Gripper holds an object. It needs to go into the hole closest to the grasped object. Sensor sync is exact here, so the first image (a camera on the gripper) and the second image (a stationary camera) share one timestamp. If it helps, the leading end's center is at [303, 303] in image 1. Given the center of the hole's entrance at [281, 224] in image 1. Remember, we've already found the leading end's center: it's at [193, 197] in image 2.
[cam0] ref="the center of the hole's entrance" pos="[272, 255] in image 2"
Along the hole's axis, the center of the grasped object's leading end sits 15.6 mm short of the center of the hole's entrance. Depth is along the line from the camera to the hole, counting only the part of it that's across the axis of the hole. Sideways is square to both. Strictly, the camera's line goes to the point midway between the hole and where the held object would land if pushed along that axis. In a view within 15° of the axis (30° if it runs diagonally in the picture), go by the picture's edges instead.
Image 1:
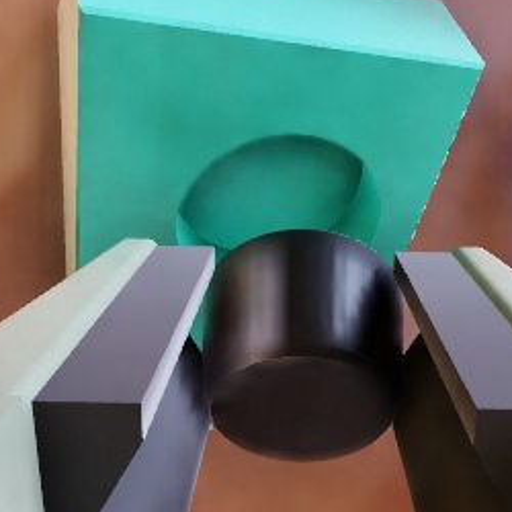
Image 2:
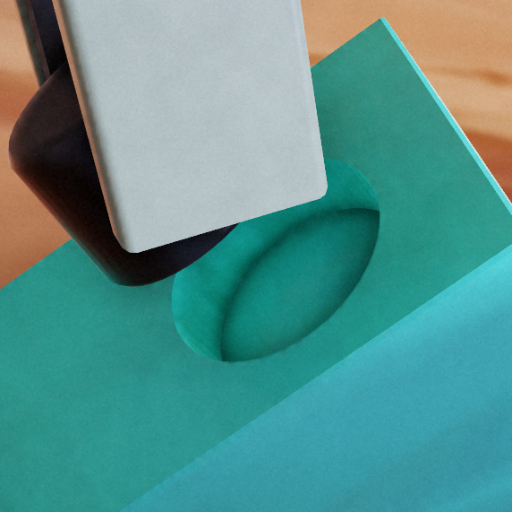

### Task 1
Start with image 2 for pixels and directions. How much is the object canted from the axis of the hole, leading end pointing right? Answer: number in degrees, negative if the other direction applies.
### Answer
0
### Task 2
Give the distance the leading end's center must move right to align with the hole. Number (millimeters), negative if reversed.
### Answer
2.0
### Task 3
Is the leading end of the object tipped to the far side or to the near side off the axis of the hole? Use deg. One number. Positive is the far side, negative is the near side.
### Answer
-12
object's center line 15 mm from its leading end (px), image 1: [302, 386]
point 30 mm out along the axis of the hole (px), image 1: [322, 371]
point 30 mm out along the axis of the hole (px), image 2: [133, 109]
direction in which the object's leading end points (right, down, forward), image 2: [0.57, 0.63, 0.53]
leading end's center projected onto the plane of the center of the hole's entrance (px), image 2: [262, 267]
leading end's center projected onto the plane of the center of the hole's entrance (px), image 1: [284, 233]
